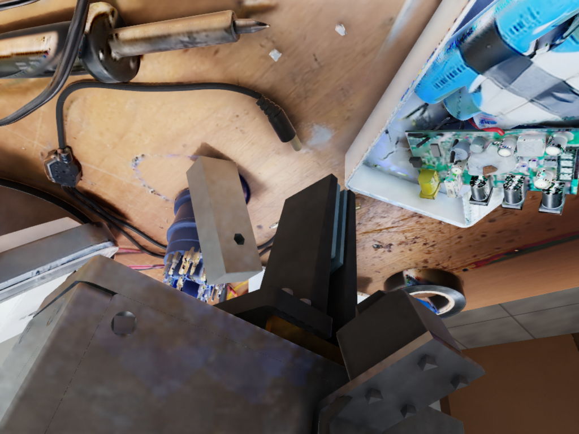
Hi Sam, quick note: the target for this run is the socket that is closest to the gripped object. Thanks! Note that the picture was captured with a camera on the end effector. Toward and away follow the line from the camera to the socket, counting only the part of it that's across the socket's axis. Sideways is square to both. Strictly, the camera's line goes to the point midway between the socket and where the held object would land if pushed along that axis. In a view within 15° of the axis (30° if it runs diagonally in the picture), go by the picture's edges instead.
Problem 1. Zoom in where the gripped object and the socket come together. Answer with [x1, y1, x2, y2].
[210, 180, 310, 280]
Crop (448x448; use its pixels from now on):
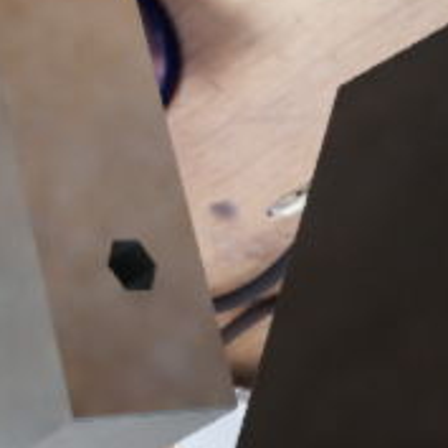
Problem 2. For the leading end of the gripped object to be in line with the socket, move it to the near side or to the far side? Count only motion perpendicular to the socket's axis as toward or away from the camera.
near side
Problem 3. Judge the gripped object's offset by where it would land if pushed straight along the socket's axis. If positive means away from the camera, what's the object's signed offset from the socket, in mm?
+3.5 mm
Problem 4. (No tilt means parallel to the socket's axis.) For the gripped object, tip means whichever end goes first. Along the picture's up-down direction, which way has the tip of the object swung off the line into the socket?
Upward
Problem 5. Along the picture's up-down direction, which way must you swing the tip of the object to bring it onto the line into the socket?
Downward
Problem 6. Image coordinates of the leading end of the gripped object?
(268, 215)
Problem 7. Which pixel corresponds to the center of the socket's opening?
(132, 265)
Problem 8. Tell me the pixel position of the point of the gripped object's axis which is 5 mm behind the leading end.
(295, 201)
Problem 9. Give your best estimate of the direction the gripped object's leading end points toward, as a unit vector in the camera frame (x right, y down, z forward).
[-0.68, 0.35, 0.64]
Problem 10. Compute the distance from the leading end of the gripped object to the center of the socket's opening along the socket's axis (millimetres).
21.4
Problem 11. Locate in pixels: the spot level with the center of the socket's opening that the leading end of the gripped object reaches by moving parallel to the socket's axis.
(170, 283)
